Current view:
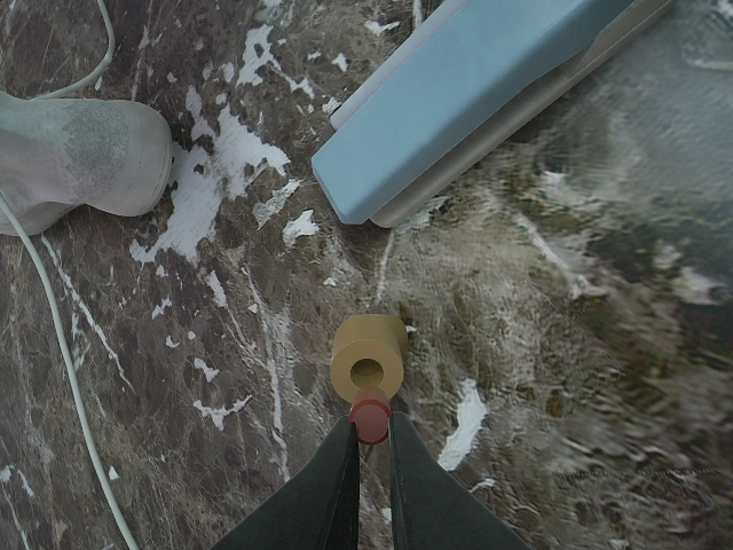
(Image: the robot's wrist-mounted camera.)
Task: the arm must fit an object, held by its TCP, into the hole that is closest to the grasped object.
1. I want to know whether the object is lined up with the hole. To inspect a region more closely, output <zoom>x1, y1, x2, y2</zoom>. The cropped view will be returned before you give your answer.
<zoom>270, 300, 520, 550</zoom>
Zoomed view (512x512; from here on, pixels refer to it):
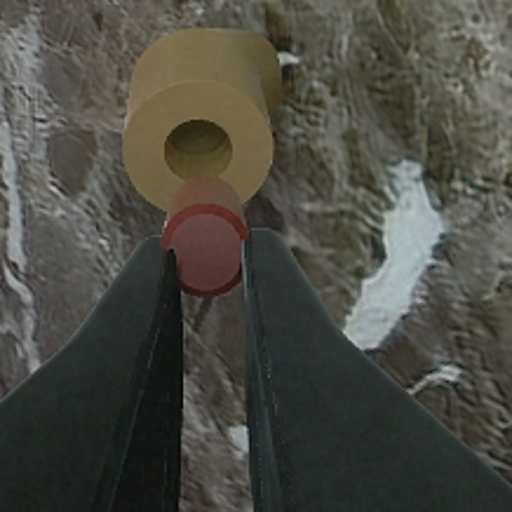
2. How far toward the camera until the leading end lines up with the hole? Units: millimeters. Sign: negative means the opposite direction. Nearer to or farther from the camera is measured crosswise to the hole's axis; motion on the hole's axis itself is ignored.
-0.2
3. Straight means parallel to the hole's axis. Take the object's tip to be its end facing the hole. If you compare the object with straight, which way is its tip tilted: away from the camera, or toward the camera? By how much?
Away from the camera, 22 degrees
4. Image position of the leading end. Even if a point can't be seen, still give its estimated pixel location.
[205, 211]
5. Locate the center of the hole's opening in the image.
[198, 151]
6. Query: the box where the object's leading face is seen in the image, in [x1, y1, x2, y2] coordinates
[169, 174, 241, 248]
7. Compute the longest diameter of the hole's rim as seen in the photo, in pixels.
69 px
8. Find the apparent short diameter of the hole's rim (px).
62 px
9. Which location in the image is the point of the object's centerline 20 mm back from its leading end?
[205, 234]
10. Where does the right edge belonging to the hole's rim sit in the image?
[232, 149]
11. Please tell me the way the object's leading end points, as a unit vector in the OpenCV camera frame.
[0.01, 0.12, 0.99]
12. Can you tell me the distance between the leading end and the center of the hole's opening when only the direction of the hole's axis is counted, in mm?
21.6 mm
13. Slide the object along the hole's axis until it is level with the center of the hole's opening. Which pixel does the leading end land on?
[202, 149]
